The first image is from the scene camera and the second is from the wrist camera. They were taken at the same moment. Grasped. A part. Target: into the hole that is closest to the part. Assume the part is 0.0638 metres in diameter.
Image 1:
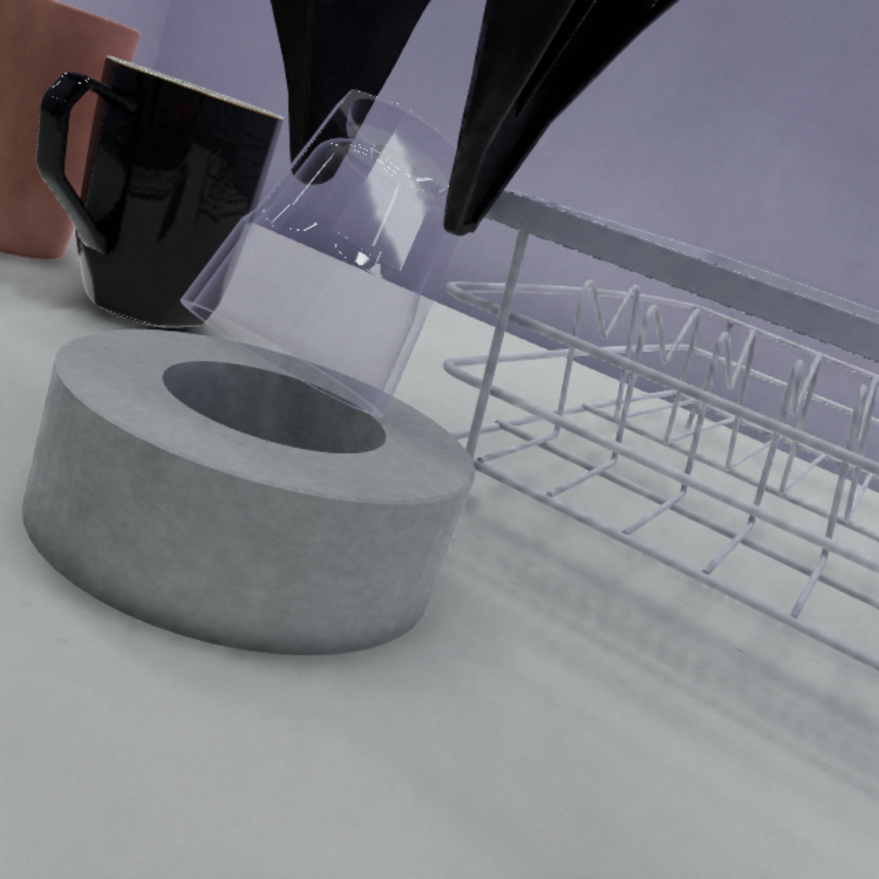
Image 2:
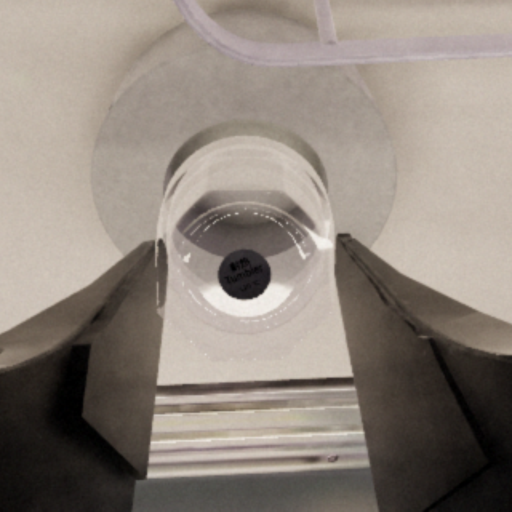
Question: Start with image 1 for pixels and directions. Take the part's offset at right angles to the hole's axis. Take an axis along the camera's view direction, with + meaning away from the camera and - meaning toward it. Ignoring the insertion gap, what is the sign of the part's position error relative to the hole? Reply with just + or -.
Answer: -
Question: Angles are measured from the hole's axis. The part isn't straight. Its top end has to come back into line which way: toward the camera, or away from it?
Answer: toward
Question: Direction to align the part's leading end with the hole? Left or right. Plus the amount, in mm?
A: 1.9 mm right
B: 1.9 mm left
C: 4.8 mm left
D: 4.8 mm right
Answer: A
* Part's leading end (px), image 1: (283, 360)
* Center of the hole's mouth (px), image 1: (277, 404)
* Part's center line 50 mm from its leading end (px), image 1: (371, 208)
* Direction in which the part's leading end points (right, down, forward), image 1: [-0.48, 0.87, -0.09]
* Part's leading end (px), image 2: (246, 221)
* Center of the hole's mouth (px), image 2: (246, 195)
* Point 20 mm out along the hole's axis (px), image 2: (247, 224)
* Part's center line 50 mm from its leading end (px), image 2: (246, 255)
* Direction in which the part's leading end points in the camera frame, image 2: [-0.04, -0.20, 0.98]
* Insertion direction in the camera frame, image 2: [-0.05, -0.58, 0.82]
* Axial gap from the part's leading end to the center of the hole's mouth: 13.3 mm
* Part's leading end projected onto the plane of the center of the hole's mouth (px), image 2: (246, 202)
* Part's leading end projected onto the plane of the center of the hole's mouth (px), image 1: (270, 404)
